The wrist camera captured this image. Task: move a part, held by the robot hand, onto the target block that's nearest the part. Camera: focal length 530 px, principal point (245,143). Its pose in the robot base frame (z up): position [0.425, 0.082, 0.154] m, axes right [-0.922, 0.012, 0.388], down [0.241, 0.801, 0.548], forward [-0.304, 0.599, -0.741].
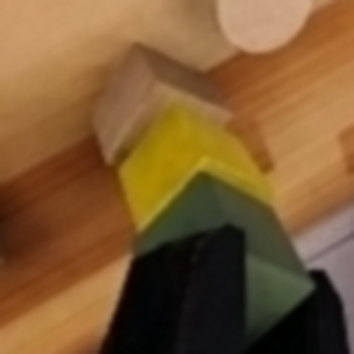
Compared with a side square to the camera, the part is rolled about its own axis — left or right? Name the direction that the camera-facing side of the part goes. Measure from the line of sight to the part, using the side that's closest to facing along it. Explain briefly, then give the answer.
Across its leading end, its midline runs from (168,260) to (240,187)
Square to the camera, that would run from (150,244) to (254,205)
So it's rolled about 34° left
=> left

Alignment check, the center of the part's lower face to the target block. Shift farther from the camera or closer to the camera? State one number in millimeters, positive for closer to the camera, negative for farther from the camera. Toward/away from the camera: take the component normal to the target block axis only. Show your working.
Leading end at (203,224), target block at (211,216)
Gap along the axis ≈ 3.7 mm
Pushed straight on, it lands at (198,215)
Its miss has a component of 6.7 px closer to the camera
Scale that way ≈ 2.63 px/mm
Offset = 6.7 / 2.63 = 2.5 mm
=> -2.5

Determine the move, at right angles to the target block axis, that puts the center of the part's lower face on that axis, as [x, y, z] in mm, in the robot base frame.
[-3.4, 1.7, 0.0]

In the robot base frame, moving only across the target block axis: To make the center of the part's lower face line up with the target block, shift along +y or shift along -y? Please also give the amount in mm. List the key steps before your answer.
Move right ≈ 2.8 mm, along [-0.96, -0.27, 0.00]
Move farther from the camera ≈ 2.6 mm, along [-0.27, 0.96, 0.00]
y: 2.8 × -0.27 + 2.6 × 0.96 = 1.7 mm
=> +y, 1.7 mm

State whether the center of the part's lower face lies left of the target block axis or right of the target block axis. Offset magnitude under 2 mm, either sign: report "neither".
left

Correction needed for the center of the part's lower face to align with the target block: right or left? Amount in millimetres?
right, 2.8 mm

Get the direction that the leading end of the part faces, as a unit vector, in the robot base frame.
[-0.08, -0.01, -1.00]

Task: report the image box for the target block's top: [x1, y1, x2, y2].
[137, 157, 278, 265]

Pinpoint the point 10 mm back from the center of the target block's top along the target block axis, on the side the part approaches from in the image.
(224,242)

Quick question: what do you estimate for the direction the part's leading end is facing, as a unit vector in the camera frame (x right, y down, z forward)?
[-0.31, -0.58, 0.76]

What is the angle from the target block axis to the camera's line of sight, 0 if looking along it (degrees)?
47°
